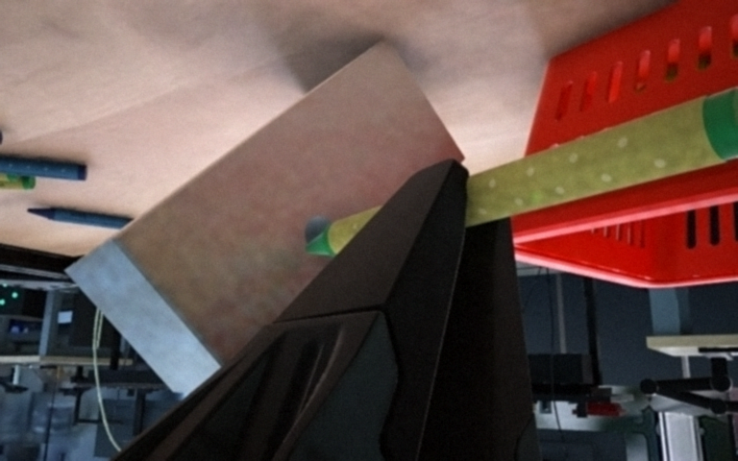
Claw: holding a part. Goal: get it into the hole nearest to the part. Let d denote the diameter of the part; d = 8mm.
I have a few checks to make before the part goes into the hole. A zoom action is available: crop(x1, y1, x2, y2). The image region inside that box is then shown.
crop(230, 170, 390, 330)
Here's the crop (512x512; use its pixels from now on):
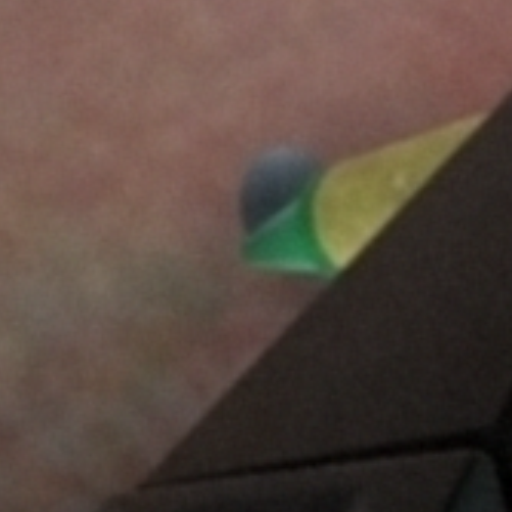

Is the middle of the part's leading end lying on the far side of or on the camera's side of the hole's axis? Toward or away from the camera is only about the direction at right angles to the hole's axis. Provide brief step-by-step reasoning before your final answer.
Leading end at (251, 252), hole at (292, 208)
Gap along the axis ≈ 3.6 mm
Pushed straight in, it lands at (226, 259)
Its miss has a component of 79.0 px towards the camera
Scale that way ≈ 11.33 px/mm
Offset = 79.0 / 11.33 = 7.0 mm
Final answer: Camera's side

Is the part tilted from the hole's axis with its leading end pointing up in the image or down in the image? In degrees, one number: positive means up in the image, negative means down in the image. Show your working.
Leading end at (251, 252)
10 mm back along its center line: (329, 228)
If it were straight, that would be at (328, 228)
The difference has a component of 1.3 px down in the image
At about 14.77 px/mm, that's 1.3 / 14.77 = 0.1 mm
Its rear end leans asin(0.1 / 10) = 1° that way, so its leading end points up in the image
Final answer: +1
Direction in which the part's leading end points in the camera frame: [-0.61, 0.18, 0.77]
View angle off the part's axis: 33 degrees
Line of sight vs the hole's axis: 34 degrees
